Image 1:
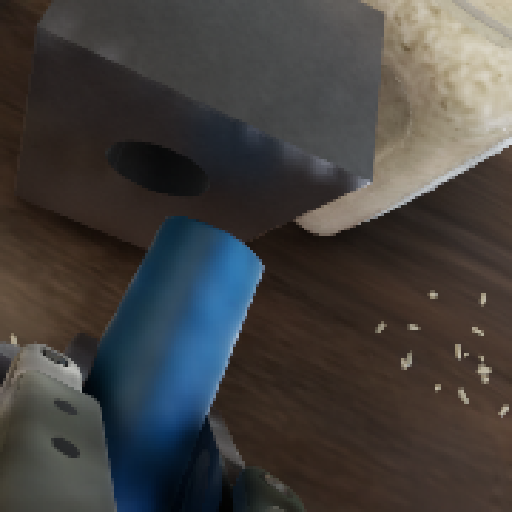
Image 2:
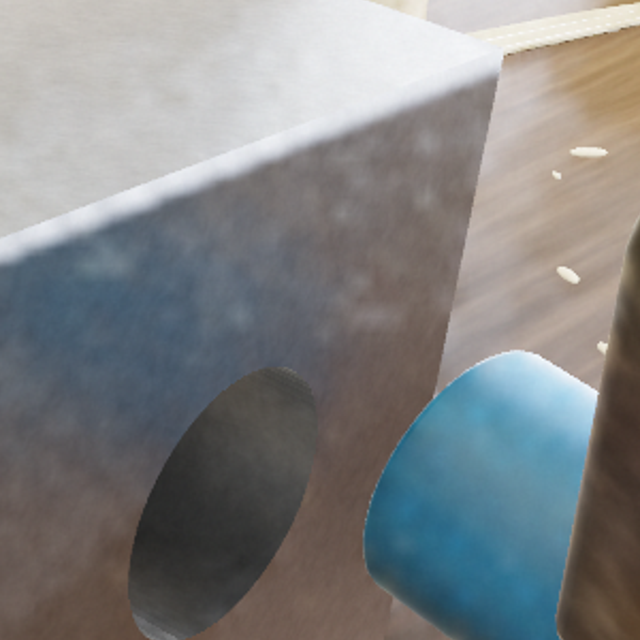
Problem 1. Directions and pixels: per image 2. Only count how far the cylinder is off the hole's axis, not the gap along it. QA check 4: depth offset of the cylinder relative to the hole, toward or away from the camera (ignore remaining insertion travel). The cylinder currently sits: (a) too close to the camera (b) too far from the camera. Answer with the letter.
b
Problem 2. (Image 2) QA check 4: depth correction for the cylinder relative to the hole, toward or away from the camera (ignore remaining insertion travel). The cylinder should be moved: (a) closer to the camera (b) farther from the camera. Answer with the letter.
a
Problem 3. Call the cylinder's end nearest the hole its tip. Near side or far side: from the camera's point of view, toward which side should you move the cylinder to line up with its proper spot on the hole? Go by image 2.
Near side
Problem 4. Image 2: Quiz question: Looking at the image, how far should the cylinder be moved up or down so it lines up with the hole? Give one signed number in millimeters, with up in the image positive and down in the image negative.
-14.6 mm
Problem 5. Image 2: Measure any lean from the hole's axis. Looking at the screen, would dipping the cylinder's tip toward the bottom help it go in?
Yes
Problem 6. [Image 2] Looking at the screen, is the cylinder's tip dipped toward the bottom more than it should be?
No
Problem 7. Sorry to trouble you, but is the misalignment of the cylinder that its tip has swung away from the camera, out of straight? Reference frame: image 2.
Yes
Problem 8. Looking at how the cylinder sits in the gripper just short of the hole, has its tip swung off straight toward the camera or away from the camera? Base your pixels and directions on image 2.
Its tip has swung 5.4° away from the camera.
